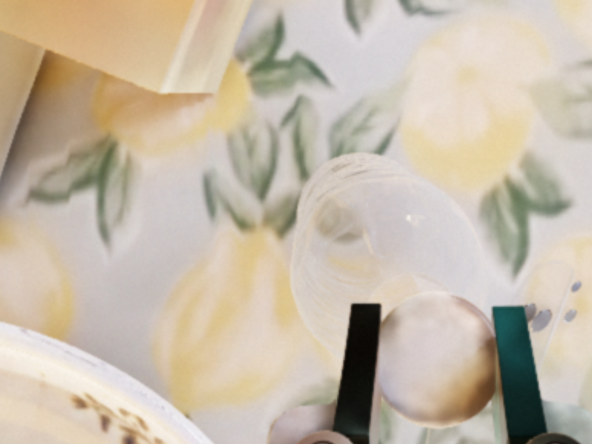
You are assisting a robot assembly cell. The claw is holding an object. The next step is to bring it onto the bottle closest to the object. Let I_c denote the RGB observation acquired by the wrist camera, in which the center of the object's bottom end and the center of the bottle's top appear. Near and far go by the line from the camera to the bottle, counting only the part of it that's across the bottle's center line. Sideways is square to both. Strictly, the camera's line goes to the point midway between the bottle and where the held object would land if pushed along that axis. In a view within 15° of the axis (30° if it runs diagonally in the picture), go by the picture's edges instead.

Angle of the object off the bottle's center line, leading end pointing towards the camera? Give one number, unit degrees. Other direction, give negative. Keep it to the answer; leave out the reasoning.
-15.9
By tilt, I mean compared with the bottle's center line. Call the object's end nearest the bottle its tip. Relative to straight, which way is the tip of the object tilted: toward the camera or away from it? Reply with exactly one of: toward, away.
away
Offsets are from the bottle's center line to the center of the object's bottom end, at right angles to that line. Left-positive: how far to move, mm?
2.0 mm
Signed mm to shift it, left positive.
2.0 mm
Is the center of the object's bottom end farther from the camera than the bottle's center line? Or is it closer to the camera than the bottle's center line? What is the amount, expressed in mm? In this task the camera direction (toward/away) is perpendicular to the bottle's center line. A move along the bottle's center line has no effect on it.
farther, 4.2 mm
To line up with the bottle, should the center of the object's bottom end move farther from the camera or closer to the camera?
closer
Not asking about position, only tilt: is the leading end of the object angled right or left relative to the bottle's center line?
right
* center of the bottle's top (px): [417, 333]
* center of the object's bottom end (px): [436, 352]
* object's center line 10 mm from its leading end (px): [436, 358]
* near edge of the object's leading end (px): [410, 296]
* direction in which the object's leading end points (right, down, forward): [-0.01, 0.15, 0.99]
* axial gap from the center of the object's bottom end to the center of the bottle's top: 5.8 mm
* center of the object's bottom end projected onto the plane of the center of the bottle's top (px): [432, 344]
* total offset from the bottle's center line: 4.6 mm
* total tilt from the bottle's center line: 16.1°
